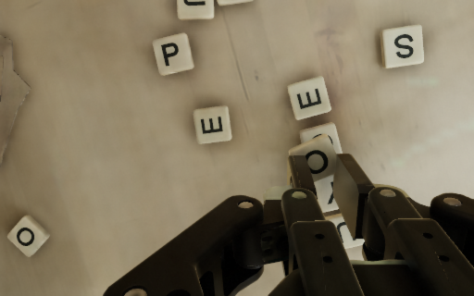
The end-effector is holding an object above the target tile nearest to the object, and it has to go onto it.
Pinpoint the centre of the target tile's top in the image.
(321, 144)
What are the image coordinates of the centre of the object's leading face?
(314, 158)
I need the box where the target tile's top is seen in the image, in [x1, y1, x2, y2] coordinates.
[298, 121, 343, 166]
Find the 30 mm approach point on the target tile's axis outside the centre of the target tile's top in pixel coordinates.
(328, 152)
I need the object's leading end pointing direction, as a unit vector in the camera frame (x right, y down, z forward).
[-0.02, -0.38, 0.93]
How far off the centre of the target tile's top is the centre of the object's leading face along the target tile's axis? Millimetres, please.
Can't tell exactly when looking along the axis: about 12 to 32 mm. A side view would help.
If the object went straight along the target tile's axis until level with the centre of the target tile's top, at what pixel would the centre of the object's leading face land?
(310, 150)
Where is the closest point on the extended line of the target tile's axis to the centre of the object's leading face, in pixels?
(327, 151)
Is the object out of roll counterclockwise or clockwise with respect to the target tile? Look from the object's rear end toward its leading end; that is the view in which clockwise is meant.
Counterclockwise
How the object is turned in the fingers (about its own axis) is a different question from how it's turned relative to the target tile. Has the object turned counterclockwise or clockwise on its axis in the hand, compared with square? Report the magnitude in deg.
25° counterclockwise
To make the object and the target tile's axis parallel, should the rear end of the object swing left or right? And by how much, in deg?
Can't tell exactly from this view: somewhere between 24° left and 4° right. I'd look again from closer, or from another side.
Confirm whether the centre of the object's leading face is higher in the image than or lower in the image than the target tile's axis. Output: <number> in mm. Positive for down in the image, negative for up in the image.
+3.3
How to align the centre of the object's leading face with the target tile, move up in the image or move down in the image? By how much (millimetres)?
3.3 mm up
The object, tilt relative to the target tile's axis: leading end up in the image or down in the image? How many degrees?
Hard to tell from this view: probably between 27° up and 1° down. A closer look or another angle would help.
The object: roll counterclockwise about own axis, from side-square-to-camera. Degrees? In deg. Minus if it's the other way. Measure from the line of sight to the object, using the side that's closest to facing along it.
-3
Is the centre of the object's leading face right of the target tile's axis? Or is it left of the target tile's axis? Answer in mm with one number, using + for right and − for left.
-5.7
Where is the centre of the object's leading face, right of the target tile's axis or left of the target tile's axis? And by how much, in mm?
5.7 mm left
